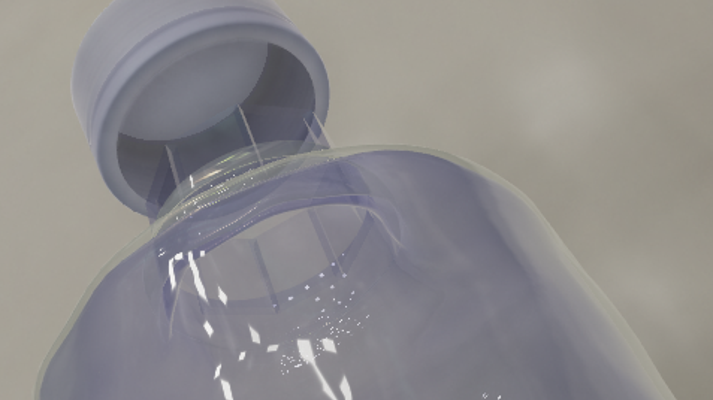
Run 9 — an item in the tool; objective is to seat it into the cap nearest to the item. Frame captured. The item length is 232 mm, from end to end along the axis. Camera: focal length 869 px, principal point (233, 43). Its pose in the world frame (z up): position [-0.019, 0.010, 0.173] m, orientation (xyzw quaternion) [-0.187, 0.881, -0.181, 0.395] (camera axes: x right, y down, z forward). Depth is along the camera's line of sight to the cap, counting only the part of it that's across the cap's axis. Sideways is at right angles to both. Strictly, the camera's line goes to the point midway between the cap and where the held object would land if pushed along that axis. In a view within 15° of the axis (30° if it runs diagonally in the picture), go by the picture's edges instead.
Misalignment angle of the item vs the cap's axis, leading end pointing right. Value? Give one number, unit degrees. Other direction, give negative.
9

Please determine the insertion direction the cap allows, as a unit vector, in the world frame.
[0.92, -0.40, 0.00]

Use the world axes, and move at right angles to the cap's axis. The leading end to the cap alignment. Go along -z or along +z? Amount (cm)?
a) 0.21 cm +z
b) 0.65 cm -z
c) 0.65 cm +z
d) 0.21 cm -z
c

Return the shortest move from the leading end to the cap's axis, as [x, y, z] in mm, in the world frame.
[-1.1, -2.6, 6.5]

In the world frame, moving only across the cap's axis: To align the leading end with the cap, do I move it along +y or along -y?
-y

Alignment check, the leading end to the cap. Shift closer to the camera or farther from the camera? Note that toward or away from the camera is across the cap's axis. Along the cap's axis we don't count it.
Closer

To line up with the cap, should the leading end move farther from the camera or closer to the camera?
Closer
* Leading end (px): (245, 179)
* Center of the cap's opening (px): (219, 129)
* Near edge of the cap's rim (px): (176, 57)
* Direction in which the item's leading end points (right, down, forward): [-0.24, -0.58, 0.78]
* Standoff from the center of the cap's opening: 0.29 cm
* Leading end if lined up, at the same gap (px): (228, 143)
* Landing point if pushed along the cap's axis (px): (236, 164)
